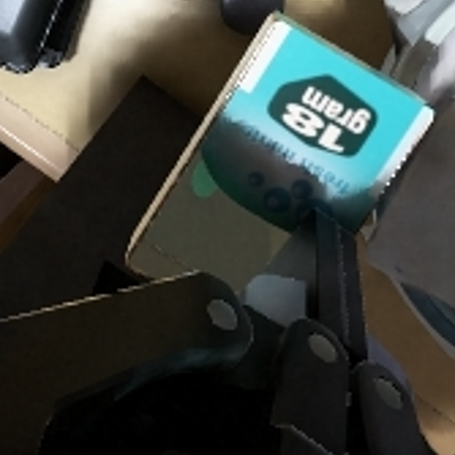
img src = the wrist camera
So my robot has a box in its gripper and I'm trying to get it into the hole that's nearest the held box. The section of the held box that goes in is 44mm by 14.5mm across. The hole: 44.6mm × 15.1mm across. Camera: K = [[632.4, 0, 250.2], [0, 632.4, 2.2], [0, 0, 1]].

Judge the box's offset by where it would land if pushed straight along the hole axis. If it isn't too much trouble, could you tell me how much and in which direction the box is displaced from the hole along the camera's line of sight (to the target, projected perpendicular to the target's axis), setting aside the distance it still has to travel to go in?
3.2 mm away from the camera
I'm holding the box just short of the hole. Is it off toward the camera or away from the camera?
It's off away from the camera.
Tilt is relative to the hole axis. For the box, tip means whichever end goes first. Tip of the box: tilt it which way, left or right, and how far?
7° to the left
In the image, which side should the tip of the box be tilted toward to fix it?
Left
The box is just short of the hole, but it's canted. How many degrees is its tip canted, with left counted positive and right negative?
-7°
